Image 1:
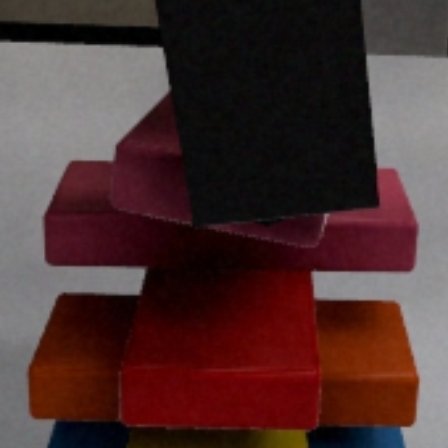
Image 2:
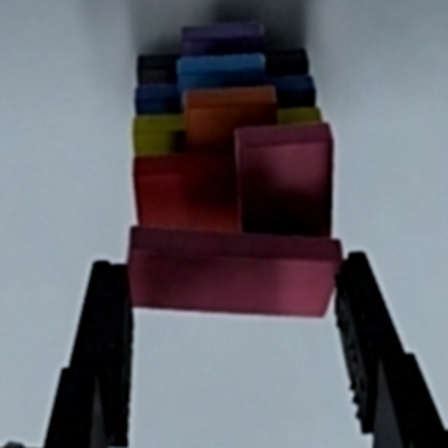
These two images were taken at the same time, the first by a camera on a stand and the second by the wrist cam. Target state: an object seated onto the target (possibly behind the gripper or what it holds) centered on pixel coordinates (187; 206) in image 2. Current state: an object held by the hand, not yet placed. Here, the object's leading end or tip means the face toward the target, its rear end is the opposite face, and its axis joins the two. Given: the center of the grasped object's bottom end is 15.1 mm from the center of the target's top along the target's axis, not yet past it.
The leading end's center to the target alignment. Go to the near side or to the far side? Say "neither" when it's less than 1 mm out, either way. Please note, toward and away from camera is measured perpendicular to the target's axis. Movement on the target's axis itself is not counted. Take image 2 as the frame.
Near side
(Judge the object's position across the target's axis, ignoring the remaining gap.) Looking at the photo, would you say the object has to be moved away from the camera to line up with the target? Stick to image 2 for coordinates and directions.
No
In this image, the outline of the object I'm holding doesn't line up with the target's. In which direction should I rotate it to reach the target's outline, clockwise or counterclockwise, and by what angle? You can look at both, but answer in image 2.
Counterclockwise, 9°.
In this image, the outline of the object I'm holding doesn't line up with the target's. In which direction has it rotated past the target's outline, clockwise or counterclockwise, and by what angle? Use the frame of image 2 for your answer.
Clockwise, 9°.
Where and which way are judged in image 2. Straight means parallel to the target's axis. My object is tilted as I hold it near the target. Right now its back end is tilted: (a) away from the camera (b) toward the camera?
a
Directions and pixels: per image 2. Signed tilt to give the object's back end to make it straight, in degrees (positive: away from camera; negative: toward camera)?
-6°
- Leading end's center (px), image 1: [253, 158]
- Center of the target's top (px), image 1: [225, 317]
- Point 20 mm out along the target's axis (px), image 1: [229, 137]
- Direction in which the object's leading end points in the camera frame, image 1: [-0.15, 0.93, 0.34]
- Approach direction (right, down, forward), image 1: [-0.04, 0.94, 0.33]
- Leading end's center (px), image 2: [230, 261]
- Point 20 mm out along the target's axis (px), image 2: [190, 271]
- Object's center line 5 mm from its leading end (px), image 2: [231, 280]
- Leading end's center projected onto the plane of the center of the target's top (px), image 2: [226, 213]
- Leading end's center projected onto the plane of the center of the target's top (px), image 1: [249, 284]
